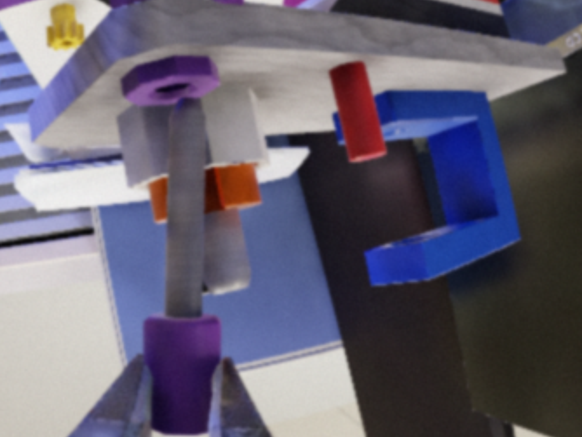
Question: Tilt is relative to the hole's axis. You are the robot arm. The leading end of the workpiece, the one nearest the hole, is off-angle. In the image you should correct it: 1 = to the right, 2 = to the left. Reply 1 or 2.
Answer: 2
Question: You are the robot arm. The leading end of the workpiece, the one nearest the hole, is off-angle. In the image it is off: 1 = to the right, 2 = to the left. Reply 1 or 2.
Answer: 1
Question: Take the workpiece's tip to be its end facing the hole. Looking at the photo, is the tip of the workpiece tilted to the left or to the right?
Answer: To the right.
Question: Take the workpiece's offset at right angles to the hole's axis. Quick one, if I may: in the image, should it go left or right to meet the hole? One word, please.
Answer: left
